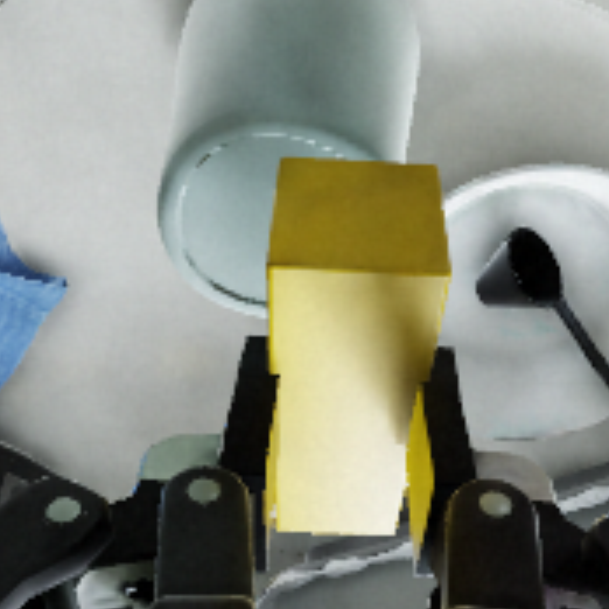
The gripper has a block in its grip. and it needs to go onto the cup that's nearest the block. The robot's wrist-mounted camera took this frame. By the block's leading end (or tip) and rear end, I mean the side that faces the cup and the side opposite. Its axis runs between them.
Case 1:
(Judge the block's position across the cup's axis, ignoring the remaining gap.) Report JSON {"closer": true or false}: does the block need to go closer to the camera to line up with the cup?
{"closer": true}
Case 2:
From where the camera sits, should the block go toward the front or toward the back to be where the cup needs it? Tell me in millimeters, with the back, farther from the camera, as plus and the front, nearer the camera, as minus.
-3 mm
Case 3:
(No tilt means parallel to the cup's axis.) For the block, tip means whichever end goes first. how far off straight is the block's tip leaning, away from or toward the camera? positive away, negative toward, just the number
-9.8°
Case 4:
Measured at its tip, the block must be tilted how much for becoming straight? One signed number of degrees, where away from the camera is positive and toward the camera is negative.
+9.8°
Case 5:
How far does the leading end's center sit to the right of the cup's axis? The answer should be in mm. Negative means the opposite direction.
16
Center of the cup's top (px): (276, 224)
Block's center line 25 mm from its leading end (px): (344, 424)
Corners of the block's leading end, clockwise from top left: (278, 153), (439, 162), (391, 438), (281, 434)
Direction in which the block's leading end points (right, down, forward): [-0.01, -0.75, 0.66]
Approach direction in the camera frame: [-0.02, -0.63, 0.78]
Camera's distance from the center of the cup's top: 18.5 cm
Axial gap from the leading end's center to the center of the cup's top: 32 mm
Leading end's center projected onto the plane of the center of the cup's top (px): (345, 238)
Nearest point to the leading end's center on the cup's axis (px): (265, 307)
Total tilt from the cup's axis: 9.8°
